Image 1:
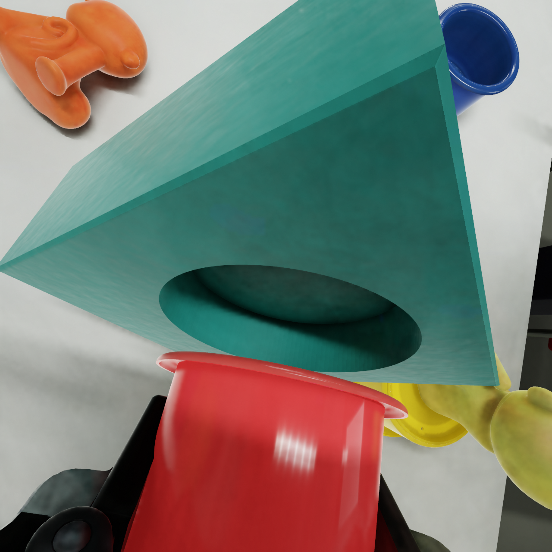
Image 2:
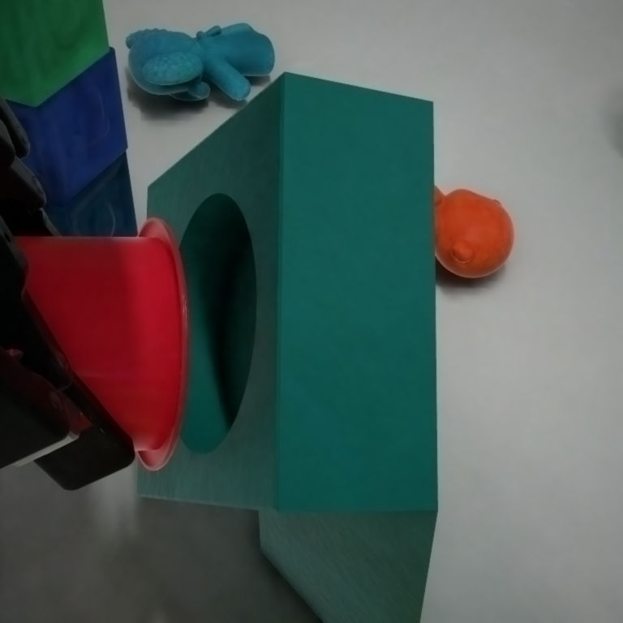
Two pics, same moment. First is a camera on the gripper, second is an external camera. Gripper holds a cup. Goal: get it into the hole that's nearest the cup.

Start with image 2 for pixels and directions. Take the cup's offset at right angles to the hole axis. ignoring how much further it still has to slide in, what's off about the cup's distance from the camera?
it's too far

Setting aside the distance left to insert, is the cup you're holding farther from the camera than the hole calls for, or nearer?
Farther

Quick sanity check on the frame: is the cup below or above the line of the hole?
Below

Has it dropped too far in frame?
Yes

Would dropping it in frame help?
No

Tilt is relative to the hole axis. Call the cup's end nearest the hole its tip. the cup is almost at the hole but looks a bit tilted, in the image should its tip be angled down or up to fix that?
its tip should be angled down.

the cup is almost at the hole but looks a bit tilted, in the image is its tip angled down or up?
its tip is angled up.

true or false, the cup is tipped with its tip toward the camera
true

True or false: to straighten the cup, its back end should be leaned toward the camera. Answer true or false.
true
